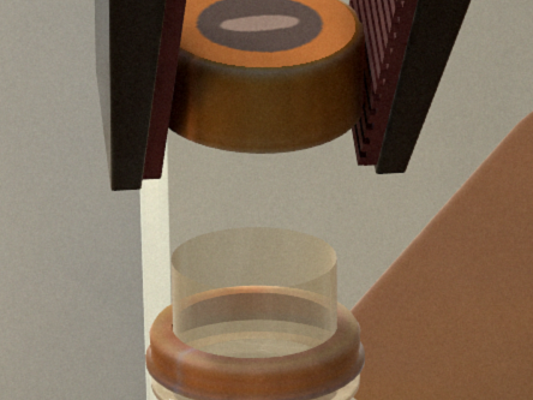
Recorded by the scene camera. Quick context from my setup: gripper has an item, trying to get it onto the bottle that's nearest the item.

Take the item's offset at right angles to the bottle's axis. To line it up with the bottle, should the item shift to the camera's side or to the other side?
the other side

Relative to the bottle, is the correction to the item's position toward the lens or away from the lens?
Away from the lens

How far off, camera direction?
1.7 mm too close to the camera.

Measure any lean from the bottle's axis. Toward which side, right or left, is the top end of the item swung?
right

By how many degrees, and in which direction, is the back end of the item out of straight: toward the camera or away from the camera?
8.4°, toward the camera

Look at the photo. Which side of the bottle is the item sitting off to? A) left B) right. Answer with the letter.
B

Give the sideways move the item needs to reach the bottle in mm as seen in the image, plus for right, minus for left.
-0.8 mm

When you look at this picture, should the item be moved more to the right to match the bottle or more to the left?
left
